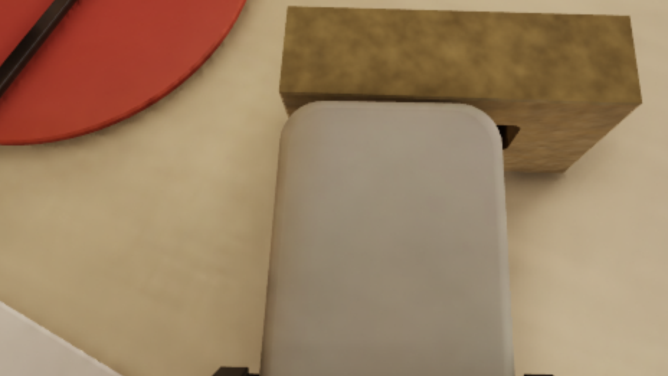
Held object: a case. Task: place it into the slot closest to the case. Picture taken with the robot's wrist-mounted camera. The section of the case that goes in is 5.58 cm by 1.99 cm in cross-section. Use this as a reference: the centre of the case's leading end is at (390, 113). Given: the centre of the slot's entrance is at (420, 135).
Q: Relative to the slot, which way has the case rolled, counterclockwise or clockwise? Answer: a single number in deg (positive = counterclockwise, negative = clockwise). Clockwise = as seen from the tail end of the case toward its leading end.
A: +1
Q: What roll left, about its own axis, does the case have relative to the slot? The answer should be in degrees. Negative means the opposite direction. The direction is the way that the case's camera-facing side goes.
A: +1
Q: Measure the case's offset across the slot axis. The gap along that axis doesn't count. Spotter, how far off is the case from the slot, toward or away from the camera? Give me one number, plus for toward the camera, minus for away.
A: +26.8 mm
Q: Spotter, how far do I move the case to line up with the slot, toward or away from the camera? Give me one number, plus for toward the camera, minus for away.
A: -26.8 mm
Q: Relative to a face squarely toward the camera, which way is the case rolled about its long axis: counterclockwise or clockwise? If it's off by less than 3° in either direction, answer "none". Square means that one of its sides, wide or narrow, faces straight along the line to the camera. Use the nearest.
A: none
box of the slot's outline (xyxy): [324, 119, 522, 150]
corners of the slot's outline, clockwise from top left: (324, 119), (522, 125), (506, 150), (329, 144)
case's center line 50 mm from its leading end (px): (387, 307)
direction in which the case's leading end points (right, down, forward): [0.03, -0.94, 0.35]
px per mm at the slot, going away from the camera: 1.1
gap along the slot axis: 3.5 mm
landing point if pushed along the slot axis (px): (390, 101)
